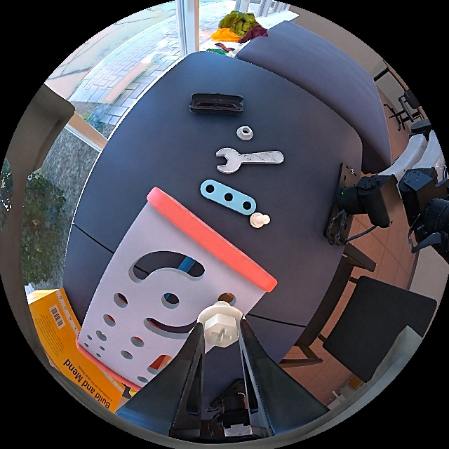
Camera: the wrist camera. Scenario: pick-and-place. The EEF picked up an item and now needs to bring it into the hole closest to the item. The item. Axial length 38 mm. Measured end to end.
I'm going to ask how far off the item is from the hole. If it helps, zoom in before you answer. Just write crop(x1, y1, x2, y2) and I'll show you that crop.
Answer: crop(170, 270, 270, 370)
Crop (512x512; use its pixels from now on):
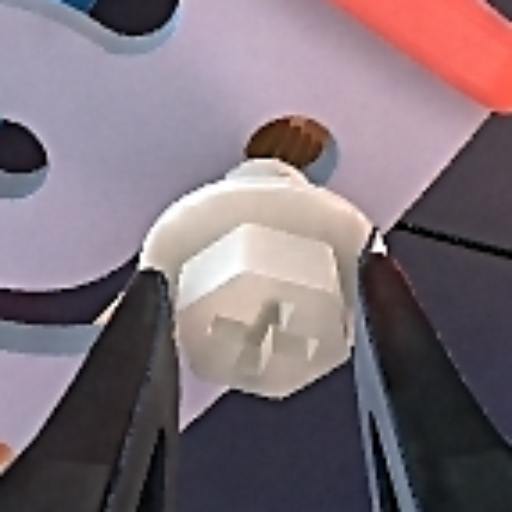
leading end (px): (263, 189)
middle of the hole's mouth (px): (290, 159)
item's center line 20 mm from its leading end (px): (261, 258)
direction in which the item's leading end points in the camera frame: [-0.01, -0.01, 1.00]
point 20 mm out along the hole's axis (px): (306, 223)
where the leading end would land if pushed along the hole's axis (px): (262, 183)
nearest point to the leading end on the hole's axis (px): (292, 164)

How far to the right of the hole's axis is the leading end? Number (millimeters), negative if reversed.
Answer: -5.3

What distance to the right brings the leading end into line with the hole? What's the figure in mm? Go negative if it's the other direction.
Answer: +5.3

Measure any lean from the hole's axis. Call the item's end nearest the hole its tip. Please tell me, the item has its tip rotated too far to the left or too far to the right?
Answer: Too far to the right.

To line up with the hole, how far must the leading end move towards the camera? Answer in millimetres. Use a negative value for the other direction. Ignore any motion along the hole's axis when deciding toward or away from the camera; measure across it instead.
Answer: +3.6
